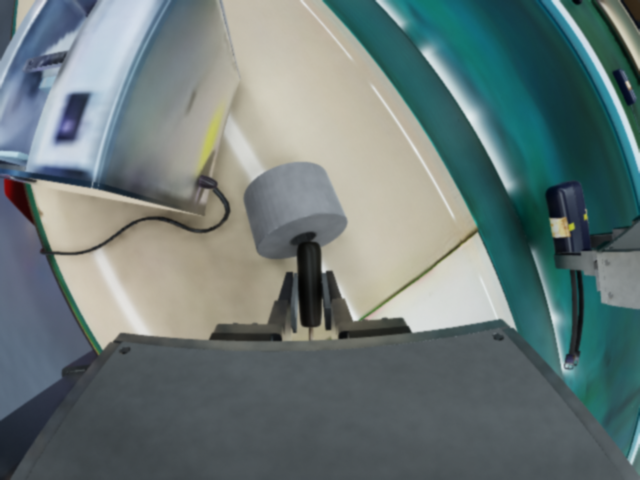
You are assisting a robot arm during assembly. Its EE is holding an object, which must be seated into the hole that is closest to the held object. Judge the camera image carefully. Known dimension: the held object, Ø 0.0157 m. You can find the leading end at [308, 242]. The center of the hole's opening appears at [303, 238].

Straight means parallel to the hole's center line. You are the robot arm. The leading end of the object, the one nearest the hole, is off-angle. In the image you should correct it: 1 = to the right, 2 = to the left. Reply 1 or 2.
2
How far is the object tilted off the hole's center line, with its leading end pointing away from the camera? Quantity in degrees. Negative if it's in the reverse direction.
-12
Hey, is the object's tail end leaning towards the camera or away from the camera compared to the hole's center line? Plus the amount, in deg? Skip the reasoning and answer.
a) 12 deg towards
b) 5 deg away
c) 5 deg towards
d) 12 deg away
d
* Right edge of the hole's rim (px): [315, 234]
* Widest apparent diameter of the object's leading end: 21 px
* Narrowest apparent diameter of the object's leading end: 3 px
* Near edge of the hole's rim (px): [301, 234]
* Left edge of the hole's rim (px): [290, 243]
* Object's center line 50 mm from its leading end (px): [310, 321]
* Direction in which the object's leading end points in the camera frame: [-0.03, -0.99, 0.16]
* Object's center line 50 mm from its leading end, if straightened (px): [336, 317]
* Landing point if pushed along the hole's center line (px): [307, 238]
